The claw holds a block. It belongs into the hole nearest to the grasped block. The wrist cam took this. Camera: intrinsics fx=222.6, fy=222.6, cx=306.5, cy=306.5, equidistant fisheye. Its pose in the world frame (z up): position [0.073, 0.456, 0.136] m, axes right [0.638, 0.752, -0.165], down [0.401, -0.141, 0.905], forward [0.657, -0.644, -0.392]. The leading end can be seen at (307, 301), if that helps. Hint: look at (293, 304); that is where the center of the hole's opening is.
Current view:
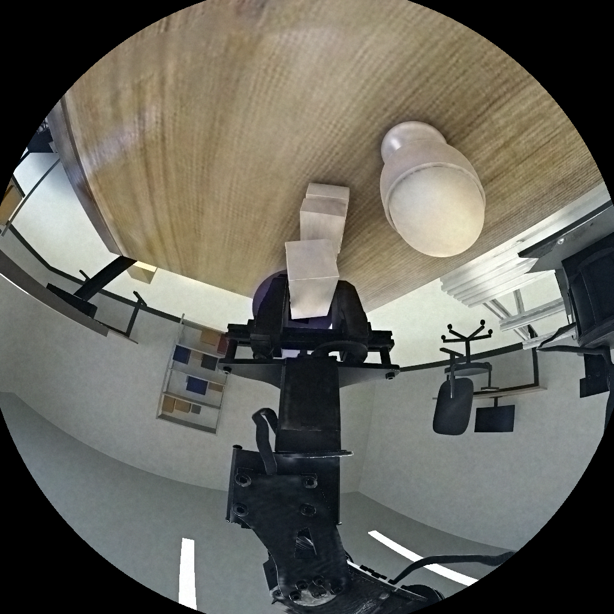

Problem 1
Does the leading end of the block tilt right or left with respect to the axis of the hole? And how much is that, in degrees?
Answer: 0 deg

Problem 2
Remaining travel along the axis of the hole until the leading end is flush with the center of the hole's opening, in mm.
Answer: 2.9 mm

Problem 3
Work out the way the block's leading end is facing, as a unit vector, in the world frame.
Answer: [0.74, -0.67, 0.01]

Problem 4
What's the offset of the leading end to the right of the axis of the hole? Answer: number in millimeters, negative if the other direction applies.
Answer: 11.6

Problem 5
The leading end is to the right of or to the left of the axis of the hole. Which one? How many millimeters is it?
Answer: 11.6 mm right

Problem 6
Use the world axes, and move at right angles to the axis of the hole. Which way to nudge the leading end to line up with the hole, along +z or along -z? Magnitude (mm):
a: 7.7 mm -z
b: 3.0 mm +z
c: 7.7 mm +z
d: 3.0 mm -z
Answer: b

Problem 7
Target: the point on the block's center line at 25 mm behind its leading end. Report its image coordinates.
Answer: (308, 287)

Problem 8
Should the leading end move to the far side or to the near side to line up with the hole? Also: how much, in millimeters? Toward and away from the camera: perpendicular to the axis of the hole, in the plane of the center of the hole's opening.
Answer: 1.0 mm to the near side

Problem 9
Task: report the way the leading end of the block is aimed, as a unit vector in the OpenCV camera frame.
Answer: [-0.03, 0.40, 0.92]

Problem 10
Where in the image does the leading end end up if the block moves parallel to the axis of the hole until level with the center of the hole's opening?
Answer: (307, 303)

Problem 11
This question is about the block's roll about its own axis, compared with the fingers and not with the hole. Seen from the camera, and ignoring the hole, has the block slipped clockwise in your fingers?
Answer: No

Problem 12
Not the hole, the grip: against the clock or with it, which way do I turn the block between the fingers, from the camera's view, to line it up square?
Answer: with

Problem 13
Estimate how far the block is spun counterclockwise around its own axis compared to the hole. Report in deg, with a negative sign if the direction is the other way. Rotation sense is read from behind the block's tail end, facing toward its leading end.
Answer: 18

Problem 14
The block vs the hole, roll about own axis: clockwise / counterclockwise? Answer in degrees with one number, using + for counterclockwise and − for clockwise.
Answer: 18

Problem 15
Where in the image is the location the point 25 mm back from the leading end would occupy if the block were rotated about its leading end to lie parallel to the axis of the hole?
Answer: (308, 287)

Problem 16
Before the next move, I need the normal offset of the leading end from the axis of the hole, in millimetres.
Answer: 11.7
